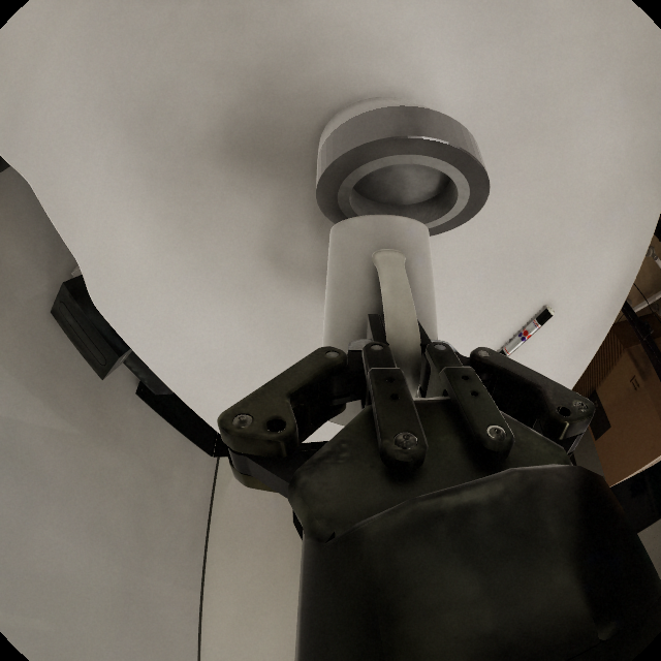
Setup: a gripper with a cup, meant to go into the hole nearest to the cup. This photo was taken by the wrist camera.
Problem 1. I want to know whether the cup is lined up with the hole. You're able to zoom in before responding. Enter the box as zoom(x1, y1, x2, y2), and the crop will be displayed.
zoom(230, 110, 460, 340)
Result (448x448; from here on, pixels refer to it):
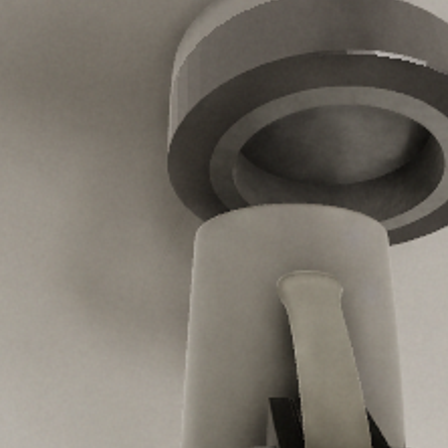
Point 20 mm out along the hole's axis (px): (345, 223)
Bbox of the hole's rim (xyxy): [233, 104, 444, 227]
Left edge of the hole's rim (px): (234, 182)

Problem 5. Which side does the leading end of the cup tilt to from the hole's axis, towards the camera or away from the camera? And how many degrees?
12° towards
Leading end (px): (291, 236)
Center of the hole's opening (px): (339, 174)
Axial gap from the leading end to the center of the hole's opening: 0.012 m

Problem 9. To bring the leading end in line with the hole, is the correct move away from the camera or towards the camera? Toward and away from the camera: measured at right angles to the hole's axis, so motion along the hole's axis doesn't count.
Towards

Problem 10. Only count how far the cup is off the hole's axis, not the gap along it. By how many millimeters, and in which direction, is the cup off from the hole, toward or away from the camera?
20 mm away from the camera

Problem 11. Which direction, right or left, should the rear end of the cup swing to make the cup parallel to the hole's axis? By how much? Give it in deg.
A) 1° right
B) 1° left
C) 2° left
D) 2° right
D
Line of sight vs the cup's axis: 72°
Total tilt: 12°
